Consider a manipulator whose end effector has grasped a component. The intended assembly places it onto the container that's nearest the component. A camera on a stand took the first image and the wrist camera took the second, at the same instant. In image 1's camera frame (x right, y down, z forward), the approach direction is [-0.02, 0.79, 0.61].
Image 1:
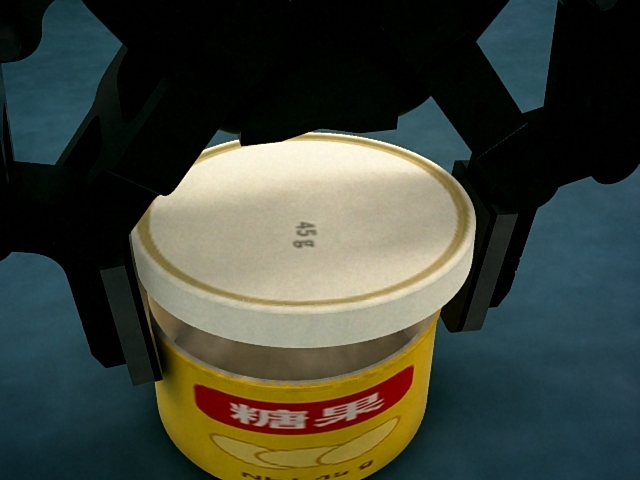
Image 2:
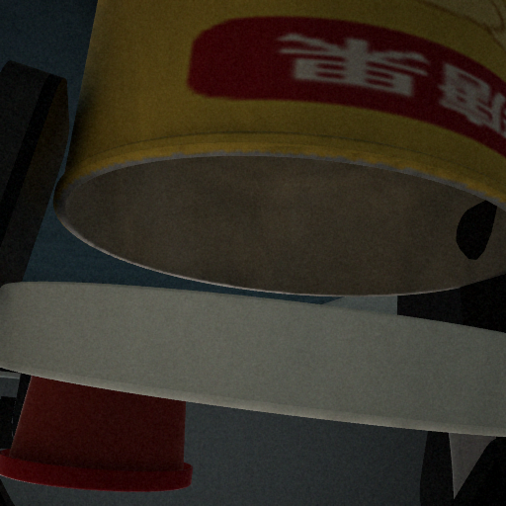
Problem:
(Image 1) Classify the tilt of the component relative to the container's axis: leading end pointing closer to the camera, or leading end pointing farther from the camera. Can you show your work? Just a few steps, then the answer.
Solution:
Leading end at (304, 241)
10 mm back along its center line: (303, 203)
If it were straight, that would be at (304, 205)
The difference has a component of 2.2 px farther from the camera
At about 2.64 px/mm, that's 2.2 / 2.64 = 0.8 mm
Its tail end leans asin(0.8 / 10) = 5° that way, so its leading end points closer to the camera
Answer: Closer
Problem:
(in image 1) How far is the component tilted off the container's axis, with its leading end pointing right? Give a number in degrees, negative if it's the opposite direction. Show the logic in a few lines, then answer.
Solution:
Leading end at (304, 241)
10 mm back along its center line: (303, 203)
If it were straight, that would be at (304, 205)
The difference has a component of 0.8 px left
At about 4.56 px/mm, that's 0.8 / 4.56 = 0.2 mm
Its tail end leans asin(0.2 / 10) = 1° that way, so its leading end points right
Answer: 1
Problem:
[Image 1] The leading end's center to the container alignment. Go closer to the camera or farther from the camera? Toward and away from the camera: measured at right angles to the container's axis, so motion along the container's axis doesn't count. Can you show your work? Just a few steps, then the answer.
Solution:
Image 1: leading end at (304, 241), container at (292, 275)
Image 2: leading end at (280, 327), container at (288, 250)
Let g be the gap along the axis, d the offset away from image 1's camera, and s the offset to the right in image 1
s ≈ 2.7 mm
In image 1 it looks 7.5 mm out along the axis: 0.77 g + 0.64 d - 0.01 s = 7.5
In image 2 it looks 11.3 mm out along the axis: 0.96 g + 0.23 d - 0.14 s = 11.3
Solving: g = 13.1 mm, d = -4.0 mm
Answer: Farther
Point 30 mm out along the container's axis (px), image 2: (272, 449)
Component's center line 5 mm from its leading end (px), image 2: (276, 362)
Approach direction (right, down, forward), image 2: [0.10, -0.96, 0.26]
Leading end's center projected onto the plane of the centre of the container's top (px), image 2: (287, 241)
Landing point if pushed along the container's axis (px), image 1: (303, 285)
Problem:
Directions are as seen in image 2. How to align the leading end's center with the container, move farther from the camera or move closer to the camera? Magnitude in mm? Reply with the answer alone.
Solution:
4.8 mm farther
